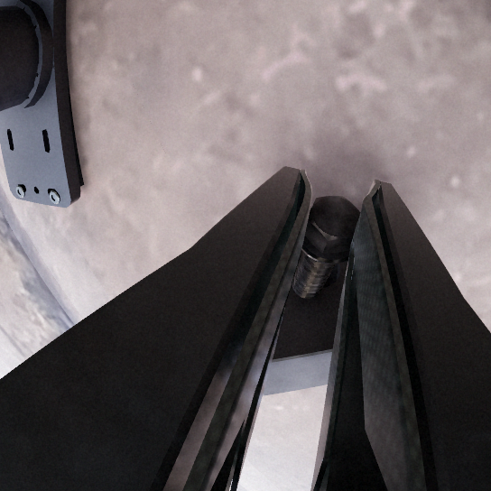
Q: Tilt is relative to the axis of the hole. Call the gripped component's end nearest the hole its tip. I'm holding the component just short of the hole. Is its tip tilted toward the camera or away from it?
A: Away from the camera.
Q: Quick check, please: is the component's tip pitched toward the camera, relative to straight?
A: No
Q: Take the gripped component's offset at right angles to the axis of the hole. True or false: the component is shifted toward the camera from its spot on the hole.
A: True
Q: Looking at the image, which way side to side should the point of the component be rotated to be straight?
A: Right
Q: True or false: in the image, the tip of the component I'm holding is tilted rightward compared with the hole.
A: False
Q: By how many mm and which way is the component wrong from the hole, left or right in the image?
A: 2.7 mm left
